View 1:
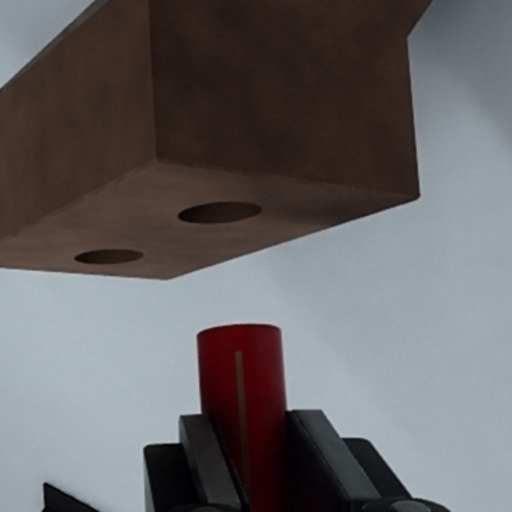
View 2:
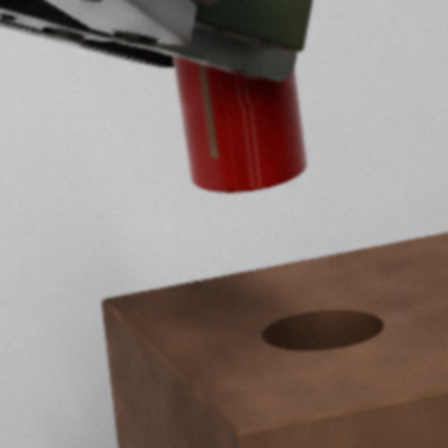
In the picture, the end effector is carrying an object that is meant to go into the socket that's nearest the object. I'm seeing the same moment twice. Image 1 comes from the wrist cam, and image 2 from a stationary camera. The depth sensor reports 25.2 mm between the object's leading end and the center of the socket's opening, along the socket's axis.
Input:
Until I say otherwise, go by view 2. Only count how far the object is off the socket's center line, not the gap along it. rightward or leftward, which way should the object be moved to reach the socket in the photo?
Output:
rightward
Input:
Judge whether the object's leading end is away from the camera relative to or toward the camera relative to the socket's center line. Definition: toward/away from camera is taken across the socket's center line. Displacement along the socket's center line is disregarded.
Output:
toward
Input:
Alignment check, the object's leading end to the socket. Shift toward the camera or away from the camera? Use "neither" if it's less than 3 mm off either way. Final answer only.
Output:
away
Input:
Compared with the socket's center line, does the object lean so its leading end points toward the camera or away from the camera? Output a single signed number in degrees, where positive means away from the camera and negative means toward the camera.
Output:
+3
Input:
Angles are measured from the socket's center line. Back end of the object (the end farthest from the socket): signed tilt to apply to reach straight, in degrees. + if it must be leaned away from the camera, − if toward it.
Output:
3°
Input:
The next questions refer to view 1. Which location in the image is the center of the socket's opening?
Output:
[219, 213]
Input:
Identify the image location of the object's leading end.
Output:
[238, 331]
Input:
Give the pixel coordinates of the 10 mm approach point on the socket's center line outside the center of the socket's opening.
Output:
[222, 262]
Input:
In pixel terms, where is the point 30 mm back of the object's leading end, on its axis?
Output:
[249, 496]
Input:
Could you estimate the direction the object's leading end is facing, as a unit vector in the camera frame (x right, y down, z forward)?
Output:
[-0.03, -0.98, 0.17]
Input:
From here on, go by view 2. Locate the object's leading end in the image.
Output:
[249, 173]
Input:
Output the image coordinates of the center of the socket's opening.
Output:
[322, 330]
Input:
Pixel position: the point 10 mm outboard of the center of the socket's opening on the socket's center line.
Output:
[315, 260]
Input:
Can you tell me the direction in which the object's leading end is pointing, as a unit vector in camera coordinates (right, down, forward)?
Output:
[0.17, 0.93, 0.33]
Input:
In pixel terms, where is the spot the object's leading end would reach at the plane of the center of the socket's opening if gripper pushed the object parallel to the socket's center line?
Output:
[267, 353]
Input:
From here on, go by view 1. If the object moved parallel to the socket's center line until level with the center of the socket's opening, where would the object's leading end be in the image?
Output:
[230, 198]
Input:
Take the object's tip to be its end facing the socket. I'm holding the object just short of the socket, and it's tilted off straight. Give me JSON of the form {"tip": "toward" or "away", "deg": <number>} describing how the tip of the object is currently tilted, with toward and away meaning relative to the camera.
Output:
{"tip": "away", "deg": 3}
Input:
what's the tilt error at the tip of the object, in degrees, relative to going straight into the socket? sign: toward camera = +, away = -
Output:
-3°
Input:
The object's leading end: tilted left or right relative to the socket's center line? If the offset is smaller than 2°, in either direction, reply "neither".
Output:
neither
